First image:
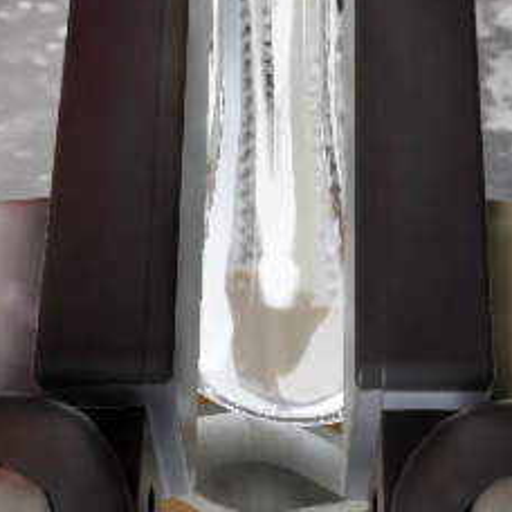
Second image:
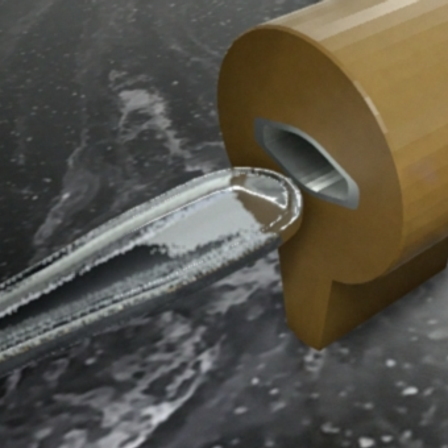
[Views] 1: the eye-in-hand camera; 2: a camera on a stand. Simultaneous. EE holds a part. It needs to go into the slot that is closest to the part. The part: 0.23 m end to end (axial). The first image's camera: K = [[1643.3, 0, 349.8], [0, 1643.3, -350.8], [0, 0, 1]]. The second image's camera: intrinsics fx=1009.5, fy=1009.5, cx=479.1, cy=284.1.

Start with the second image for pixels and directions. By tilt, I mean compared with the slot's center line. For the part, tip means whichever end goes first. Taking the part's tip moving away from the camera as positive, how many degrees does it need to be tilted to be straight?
2°
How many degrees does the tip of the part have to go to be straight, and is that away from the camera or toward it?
2°, away from the camera
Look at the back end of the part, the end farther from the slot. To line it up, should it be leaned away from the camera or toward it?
Toward it
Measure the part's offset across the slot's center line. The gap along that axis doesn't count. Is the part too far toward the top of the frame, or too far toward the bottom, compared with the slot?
Too far toward the bottom
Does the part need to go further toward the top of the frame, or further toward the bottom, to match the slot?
Further toward the top
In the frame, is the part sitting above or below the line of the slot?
Below
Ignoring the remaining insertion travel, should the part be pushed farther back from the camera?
No.
